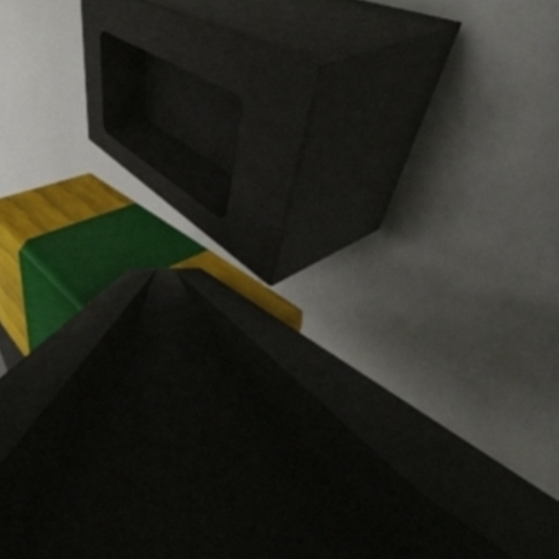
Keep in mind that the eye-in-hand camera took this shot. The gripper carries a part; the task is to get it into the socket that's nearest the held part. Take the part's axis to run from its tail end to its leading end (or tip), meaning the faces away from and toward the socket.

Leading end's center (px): (171, 288)
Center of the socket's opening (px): (157, 118)
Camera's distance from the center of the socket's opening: 10.6 cm
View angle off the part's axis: 56.9°
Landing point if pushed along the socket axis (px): (267, 242)
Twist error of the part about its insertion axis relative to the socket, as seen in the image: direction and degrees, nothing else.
counterclockwise 5.2°
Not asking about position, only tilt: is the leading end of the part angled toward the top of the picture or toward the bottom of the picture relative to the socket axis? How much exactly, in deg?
1.9° down
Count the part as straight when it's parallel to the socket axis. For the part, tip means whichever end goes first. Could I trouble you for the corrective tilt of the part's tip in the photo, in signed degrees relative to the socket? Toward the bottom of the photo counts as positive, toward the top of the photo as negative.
-1.9°
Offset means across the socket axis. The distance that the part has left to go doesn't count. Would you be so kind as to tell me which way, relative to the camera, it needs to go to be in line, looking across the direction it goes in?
Away from the camera
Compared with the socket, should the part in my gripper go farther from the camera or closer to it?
It should go farther from the camera.
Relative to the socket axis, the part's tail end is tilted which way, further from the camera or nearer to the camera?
Nearer
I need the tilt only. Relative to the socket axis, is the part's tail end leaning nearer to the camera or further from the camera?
Nearer
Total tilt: 6.3°
